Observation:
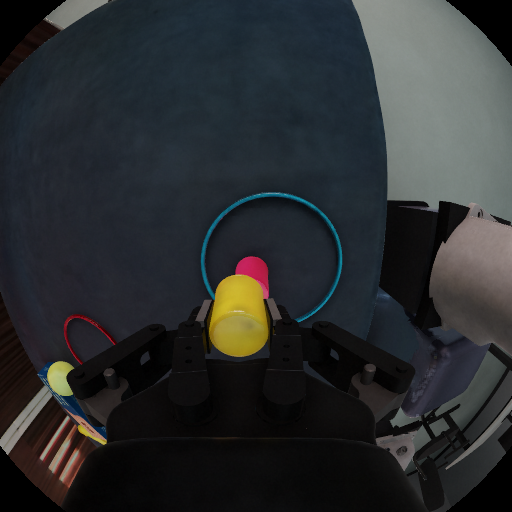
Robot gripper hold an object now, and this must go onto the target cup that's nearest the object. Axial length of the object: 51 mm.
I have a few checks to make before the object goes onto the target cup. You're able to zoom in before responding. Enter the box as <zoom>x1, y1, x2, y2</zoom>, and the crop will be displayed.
<zoom>180, 270, 280, 370</zoom>
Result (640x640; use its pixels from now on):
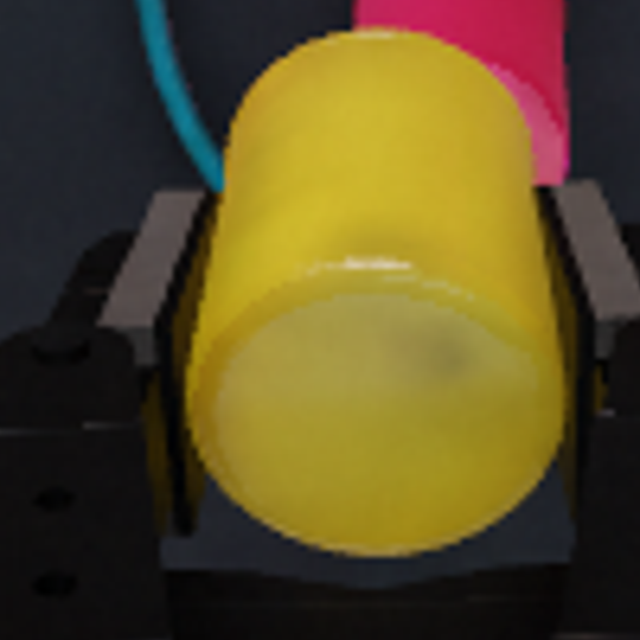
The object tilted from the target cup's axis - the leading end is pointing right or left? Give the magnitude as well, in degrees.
left, 3°
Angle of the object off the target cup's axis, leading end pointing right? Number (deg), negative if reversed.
-3
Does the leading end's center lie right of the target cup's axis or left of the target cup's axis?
left
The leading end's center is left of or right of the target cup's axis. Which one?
left
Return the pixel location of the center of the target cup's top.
[453, 162]
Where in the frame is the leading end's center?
[379, 171]
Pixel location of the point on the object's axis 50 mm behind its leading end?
[376, 418]
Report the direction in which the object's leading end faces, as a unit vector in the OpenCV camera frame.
[-0.06, -0.27, 0.96]
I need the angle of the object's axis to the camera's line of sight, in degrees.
27°
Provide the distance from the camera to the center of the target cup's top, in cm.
17.3 cm
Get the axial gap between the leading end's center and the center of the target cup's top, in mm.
2.6 mm
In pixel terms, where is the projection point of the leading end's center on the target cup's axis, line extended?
[452, 171]
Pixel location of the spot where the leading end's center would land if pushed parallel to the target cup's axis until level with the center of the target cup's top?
[381, 162]
